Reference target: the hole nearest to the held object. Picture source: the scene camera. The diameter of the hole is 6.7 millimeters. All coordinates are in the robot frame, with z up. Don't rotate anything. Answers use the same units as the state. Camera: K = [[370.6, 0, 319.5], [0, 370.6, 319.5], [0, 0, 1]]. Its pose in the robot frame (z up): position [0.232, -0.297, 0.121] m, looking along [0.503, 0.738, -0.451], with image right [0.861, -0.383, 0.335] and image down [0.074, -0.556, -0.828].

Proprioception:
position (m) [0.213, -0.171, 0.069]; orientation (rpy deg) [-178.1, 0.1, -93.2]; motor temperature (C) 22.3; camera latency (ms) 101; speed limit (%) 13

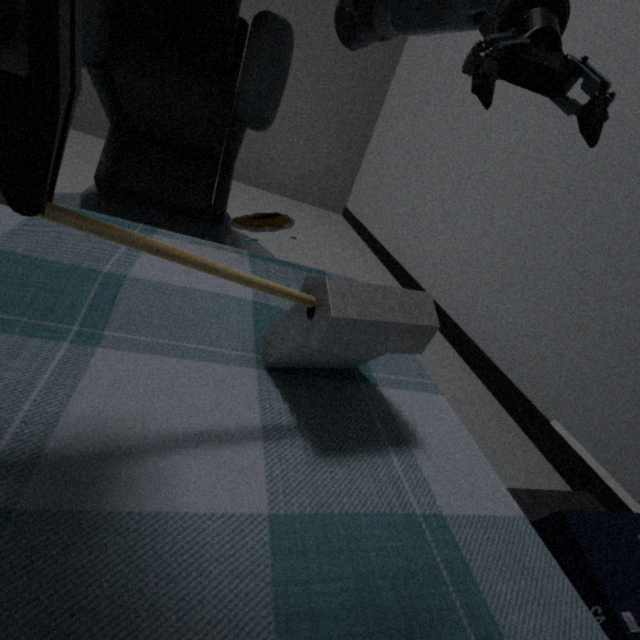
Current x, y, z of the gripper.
[0.213, -0.171, 0.069]

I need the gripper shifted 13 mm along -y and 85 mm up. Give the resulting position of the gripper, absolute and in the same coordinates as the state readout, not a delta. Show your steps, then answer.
Now at [0.213, -0.171, 0.069]
Move by [0.000, -0.013, 0.085]
x: 0.213 + 0.000 = 0.213
y: -0.171 - 0.013 = -0.184
z: 0.069 + 0.085 = 0.154
Answer: [0.213, -0.184, 0.154]

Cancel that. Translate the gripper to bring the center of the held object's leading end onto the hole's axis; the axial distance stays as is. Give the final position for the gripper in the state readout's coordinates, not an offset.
[0.213, -0.171, 0.065]
